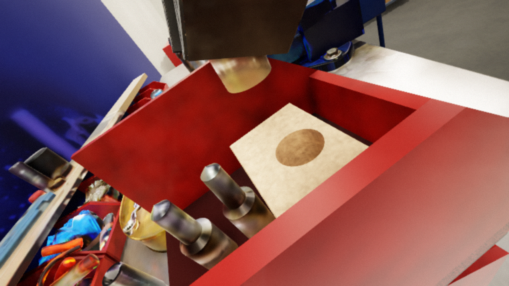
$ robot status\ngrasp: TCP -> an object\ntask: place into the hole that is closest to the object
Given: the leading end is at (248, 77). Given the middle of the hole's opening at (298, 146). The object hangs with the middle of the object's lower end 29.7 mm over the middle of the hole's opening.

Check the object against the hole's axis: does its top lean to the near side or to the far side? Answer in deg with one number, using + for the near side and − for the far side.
+1
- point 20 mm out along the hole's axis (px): (277, 103)
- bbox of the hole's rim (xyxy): [275, 128, 324, 166]
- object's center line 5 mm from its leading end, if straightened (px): (240, 63)
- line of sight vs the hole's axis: 48°
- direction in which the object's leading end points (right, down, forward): [0.44, 0.68, 0.59]
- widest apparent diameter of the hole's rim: 52 px
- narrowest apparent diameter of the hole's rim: 34 px

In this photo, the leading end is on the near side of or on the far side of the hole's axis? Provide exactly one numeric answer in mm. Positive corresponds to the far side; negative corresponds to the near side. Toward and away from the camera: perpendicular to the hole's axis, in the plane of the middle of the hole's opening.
+5

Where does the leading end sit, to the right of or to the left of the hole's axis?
left

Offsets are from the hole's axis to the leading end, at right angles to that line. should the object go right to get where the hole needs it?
yes
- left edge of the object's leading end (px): (227, 89)
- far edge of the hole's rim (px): (291, 133)
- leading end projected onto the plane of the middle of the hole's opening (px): (285, 144)
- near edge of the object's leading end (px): (252, 87)
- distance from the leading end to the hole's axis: 6 mm
